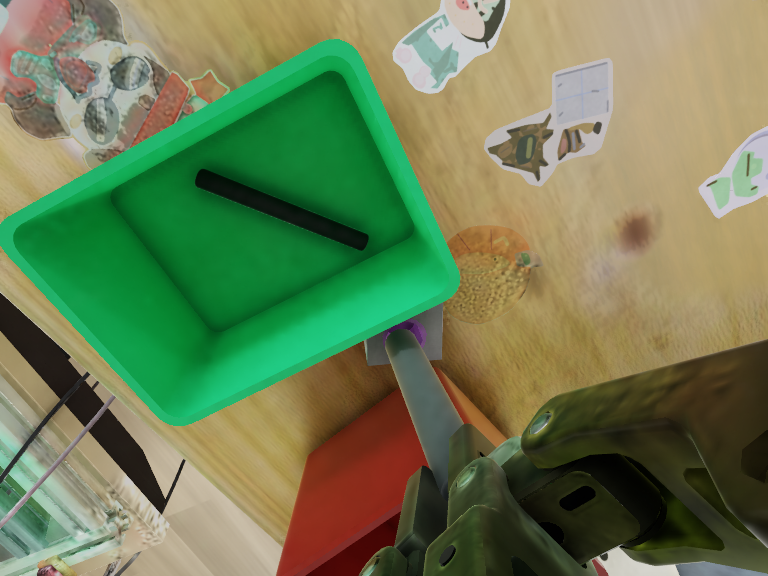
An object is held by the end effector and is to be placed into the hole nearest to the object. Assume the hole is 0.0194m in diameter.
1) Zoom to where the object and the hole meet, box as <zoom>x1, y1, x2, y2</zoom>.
<zoom>310, 270, 470, 430</zoom>
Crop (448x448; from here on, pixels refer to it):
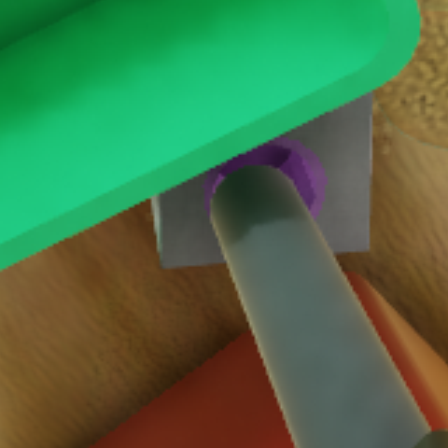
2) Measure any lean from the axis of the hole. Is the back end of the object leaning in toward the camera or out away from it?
toward
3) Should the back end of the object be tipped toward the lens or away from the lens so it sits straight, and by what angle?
Away from the lens, 6°
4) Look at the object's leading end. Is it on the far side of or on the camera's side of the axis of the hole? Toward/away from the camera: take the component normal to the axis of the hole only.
camera's side
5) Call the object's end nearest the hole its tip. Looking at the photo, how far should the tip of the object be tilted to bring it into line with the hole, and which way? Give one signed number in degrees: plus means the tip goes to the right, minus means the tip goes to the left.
4°
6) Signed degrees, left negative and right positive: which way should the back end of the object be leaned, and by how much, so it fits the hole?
-4°
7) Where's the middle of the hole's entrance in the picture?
(265, 191)
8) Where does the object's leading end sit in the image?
(252, 203)
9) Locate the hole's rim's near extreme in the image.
(251, 147)
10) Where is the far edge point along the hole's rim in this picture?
(277, 234)
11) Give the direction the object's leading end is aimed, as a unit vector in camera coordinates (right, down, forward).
[-0.15, -0.28, 0.95]
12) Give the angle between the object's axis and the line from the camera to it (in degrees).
25
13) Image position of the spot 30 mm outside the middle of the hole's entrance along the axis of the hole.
(292, 279)
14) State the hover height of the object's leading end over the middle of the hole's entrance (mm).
14.0
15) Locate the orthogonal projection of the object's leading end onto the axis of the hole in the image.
(277, 229)
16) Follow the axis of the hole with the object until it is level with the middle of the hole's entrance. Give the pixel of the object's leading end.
(241, 165)
